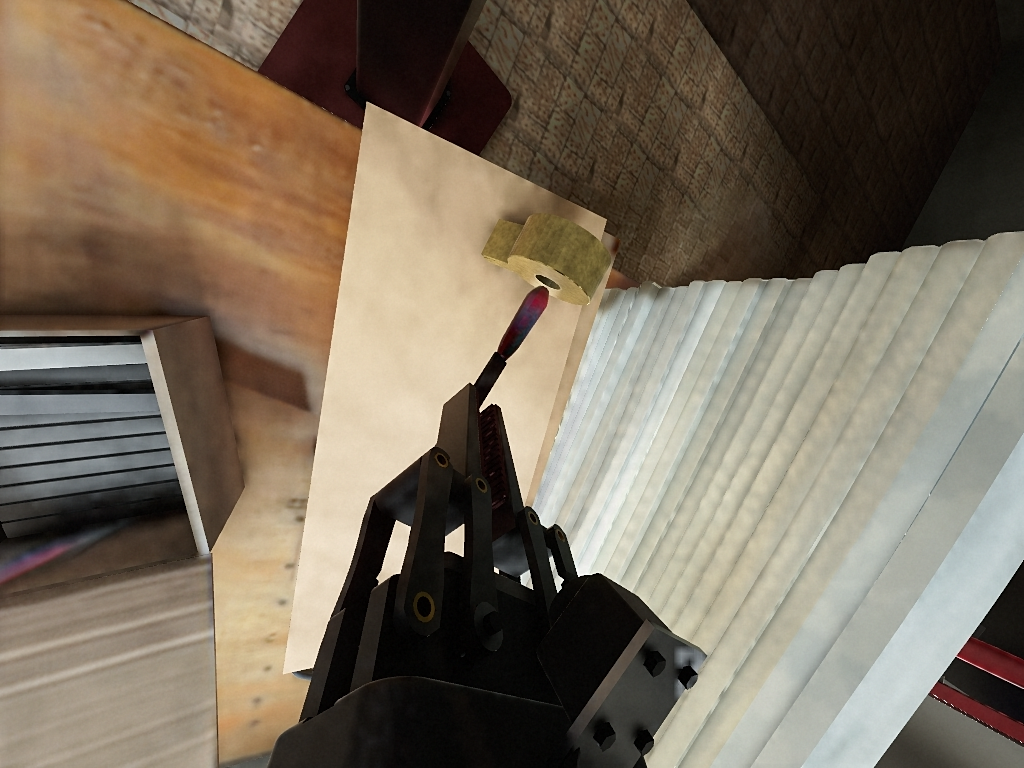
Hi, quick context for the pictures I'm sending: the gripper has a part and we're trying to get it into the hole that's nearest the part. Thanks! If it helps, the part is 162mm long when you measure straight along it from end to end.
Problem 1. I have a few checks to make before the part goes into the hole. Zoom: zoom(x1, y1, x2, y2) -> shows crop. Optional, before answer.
zoom(460, 230, 590, 360)
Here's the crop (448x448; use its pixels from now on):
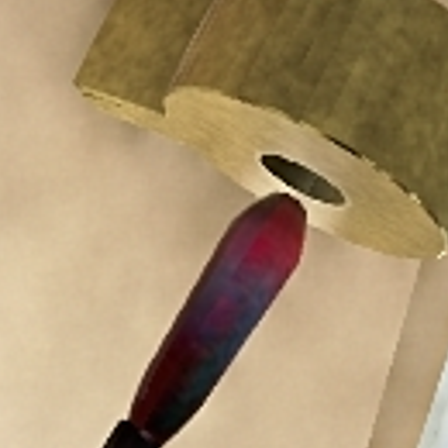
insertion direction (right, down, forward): [0.47, -0.88, -0.06]
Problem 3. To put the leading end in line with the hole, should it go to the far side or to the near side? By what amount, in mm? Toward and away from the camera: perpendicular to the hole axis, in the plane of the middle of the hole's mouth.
Can't tell exactly from this view: somewhere between 4.0 mm to the near side and 8.0 mm to the far side. A closer look or another angle would help.
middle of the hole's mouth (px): x=302, y=180
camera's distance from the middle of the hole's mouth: 24.7 cm
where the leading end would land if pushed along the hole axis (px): x=301, y=179
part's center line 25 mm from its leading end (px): x=230, y=298
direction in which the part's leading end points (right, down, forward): [0.48, -0.81, 0.34]
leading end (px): x=285, y=209
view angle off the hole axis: 76°
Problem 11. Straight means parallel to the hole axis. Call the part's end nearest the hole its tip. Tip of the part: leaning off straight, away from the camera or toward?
Away
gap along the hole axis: 6.8 mm
